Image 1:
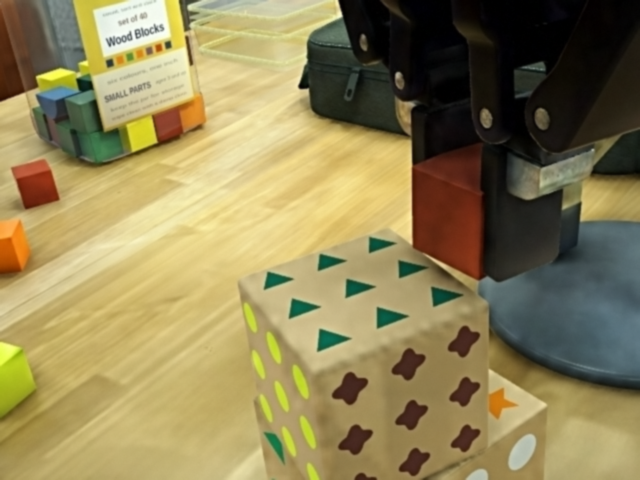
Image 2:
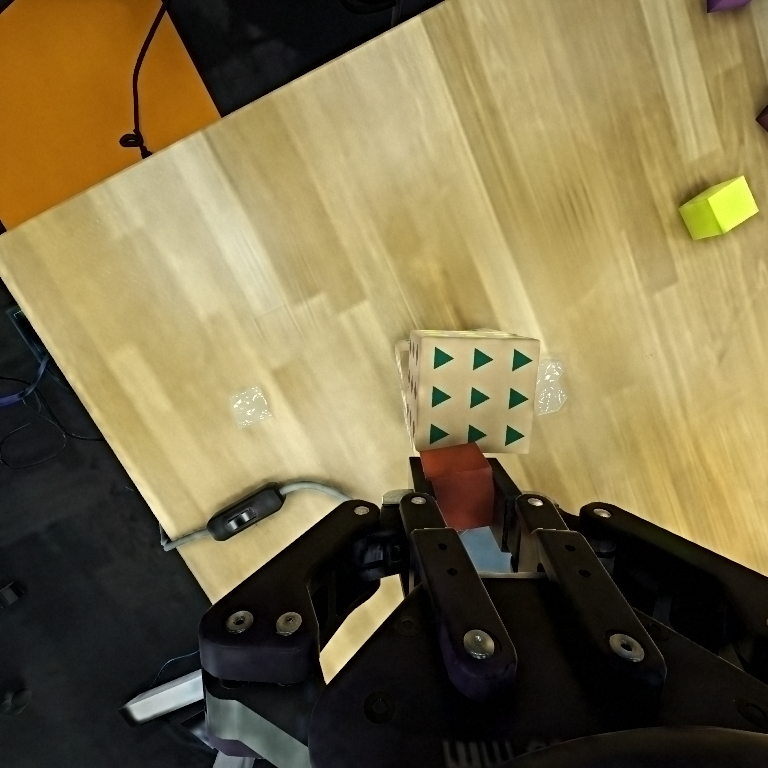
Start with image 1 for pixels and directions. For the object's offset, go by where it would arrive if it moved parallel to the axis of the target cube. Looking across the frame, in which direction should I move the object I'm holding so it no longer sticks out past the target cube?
To the left.
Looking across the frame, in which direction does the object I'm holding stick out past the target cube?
To the right.
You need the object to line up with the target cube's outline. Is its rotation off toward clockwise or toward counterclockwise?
It's off toward counterclockwise.
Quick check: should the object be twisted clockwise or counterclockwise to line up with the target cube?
clockwise
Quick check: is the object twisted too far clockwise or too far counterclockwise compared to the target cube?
counterclockwise
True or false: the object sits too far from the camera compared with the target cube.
True
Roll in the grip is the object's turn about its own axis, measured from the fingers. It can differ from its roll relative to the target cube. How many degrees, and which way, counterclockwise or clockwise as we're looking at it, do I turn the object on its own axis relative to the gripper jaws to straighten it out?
11.2 degrees clockwise
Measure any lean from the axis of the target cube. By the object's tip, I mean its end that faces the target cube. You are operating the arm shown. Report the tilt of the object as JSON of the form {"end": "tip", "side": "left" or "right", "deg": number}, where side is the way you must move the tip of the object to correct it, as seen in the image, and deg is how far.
{"end": "tip", "side": "right", "deg": 1.9}
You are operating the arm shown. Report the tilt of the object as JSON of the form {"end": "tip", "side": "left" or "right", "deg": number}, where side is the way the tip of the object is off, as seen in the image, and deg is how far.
{"end": "tip", "side": "left", "deg": 1.9}
